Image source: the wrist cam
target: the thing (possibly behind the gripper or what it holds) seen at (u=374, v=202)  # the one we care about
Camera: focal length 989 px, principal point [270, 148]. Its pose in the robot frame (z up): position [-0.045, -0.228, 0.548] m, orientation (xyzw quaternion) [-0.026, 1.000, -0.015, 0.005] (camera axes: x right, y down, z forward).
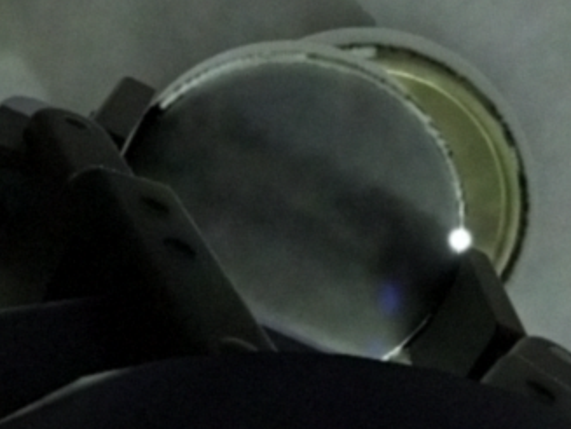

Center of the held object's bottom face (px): [286, 207]
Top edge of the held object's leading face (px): [286, 40]
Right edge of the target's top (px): [522, 202]
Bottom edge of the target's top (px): [374, 350]
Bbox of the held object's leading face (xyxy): [117, 40, 454, 361]
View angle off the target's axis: 6 degrees
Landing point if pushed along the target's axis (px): [285, 204]
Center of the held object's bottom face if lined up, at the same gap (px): [384, 204]
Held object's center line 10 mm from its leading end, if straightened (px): [286, 209]

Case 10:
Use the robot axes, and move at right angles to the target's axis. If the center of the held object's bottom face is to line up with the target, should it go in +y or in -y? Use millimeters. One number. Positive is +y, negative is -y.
-1.6

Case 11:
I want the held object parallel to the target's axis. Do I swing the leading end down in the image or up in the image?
Down

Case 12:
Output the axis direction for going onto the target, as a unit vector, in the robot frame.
[0.00, 0.00, -1.00]

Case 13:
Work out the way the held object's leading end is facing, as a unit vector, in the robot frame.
[0.01, -0.28, -0.96]

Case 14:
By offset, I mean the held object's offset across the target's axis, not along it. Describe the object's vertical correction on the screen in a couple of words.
Move it up

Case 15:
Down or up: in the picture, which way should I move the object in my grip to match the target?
up
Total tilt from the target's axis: 17 degrees
